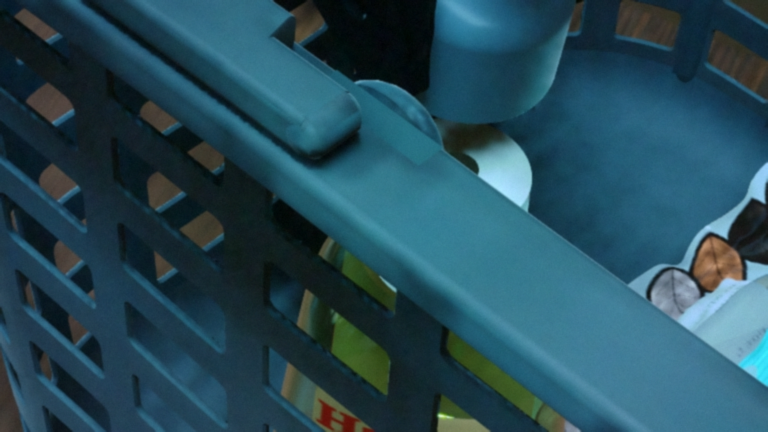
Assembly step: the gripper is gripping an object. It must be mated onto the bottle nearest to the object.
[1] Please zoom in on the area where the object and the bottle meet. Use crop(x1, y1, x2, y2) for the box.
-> crop(310, 0, 660, 350)
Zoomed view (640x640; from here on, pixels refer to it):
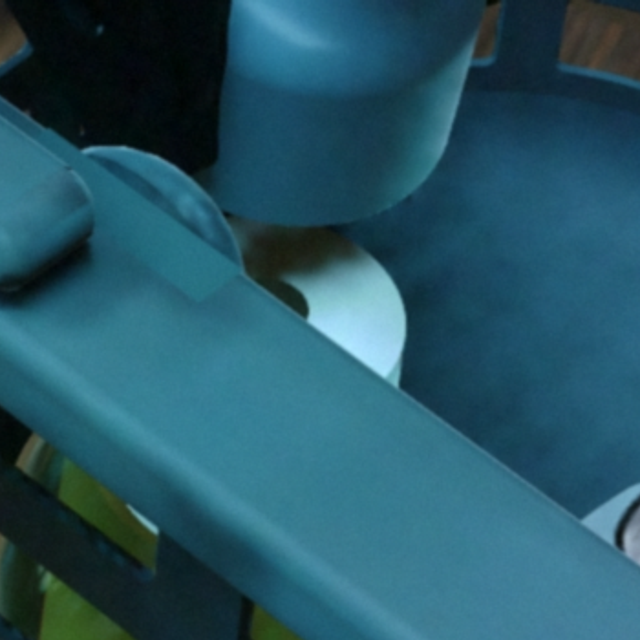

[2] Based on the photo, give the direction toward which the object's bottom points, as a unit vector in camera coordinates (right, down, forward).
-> [-0.15, 0.58, 0.80]

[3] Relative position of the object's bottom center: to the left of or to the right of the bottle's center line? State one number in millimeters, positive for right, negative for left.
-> -2.0

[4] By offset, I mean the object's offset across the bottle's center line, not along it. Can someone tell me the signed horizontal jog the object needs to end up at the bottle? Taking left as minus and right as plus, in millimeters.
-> +2.0 mm

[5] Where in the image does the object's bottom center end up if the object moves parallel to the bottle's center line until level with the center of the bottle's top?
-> (262, 225)

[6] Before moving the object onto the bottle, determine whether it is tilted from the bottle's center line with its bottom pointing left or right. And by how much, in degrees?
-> left, 5°

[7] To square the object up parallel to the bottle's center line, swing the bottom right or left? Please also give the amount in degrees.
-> right, 5°

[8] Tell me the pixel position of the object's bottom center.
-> (281, 91)

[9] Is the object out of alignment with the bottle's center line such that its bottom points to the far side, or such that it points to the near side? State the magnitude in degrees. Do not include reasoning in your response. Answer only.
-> far side, 5°

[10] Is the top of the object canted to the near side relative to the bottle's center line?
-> yes

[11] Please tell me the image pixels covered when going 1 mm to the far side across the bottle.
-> 7.3

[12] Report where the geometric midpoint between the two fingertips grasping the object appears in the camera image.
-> (322, 68)

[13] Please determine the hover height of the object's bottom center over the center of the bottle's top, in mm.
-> 19.1 mm

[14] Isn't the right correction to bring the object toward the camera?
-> Yes

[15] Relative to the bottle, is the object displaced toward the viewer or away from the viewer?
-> Away from the viewer

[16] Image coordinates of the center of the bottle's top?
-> (270, 307)

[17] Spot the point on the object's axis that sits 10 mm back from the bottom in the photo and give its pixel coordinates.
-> (299, 25)

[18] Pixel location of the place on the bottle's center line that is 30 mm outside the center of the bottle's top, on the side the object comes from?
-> (301, 93)

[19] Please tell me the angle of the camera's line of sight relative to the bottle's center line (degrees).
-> 43°

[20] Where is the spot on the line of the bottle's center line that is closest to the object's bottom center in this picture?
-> (289, 173)

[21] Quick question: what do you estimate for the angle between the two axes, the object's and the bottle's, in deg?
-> 7°
